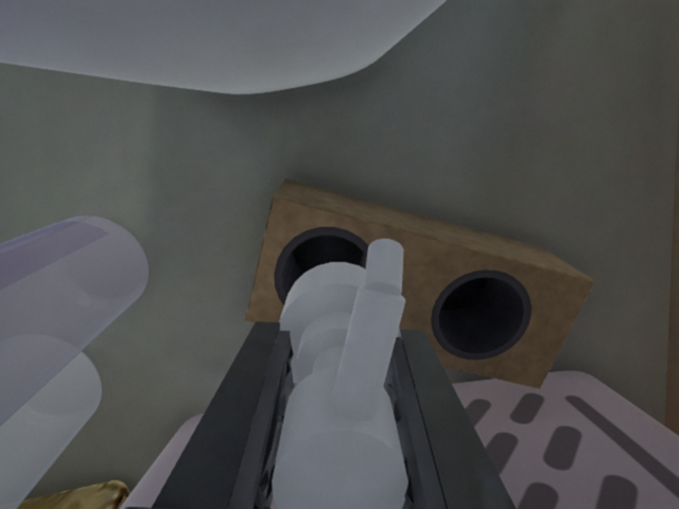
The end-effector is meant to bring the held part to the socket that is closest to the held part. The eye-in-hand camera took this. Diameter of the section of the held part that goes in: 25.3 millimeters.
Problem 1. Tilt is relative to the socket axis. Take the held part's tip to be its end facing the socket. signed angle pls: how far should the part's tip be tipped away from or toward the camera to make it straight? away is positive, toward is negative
-5.7°
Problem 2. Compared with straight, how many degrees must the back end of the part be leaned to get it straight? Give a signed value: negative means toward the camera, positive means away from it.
+5.7°
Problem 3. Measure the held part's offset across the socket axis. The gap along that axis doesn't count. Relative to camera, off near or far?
Near
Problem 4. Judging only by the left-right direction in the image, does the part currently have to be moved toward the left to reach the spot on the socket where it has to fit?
Yes
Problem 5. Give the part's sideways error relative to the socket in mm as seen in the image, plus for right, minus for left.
+3 mm
